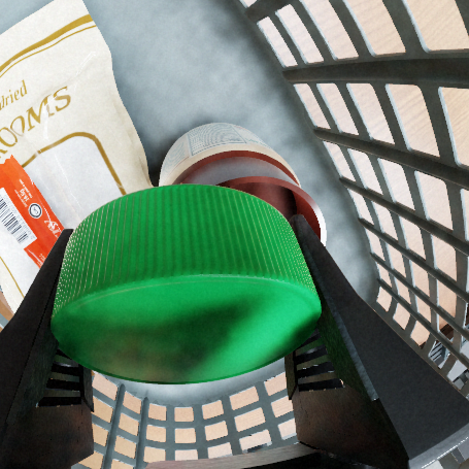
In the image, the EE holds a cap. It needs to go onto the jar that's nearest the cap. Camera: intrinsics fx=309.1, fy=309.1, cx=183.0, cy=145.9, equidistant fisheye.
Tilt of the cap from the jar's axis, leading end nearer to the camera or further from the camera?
Nearer
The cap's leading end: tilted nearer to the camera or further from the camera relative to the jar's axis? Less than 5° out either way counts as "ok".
Nearer
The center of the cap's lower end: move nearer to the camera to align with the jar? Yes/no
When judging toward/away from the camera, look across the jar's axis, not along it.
No
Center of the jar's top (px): (247, 257)
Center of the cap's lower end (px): (182, 274)
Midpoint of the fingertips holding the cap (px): (180, 239)
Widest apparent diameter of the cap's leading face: 229 px
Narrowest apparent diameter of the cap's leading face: 141 px
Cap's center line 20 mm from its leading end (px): (187, 335)
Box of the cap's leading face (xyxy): [66, 182, 295, 325]
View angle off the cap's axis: 54.1°
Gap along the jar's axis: 12 mm
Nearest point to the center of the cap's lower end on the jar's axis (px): (255, 279)
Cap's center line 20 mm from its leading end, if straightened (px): (184, 322)
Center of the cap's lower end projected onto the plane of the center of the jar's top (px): (181, 251)
